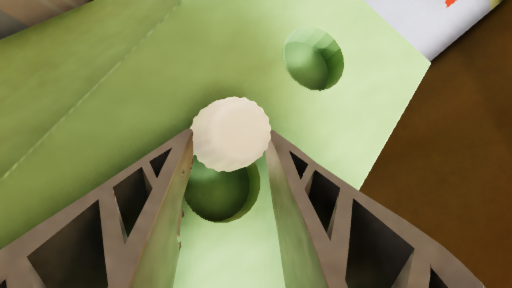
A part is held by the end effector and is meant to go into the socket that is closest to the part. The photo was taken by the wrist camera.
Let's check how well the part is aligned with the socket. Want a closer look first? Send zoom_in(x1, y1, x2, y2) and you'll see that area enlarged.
zoom_in(70, 0, 350, 280)
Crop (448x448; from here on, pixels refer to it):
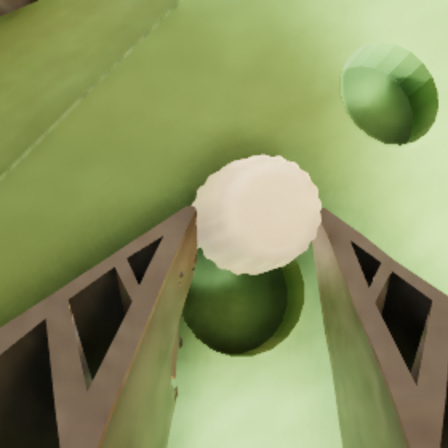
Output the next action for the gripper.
Swing the part's tail end 6° up in the image, pivoting on its leading end. Shift the part 10 mm down in the image. Then guide it straight in.
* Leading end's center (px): [247, 218]
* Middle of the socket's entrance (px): [243, 290]
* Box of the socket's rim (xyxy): [178, 228, 304, 356]
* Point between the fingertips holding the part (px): [256, 221]
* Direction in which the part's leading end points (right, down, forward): [-0.31, 0.07, 0.95]
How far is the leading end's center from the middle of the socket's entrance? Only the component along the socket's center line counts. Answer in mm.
Can't tell exactly from nearly end-on: probably 0 to 9 mm. A side view would help.
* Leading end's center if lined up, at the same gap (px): [245, 290]
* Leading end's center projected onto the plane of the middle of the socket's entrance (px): [245, 220]
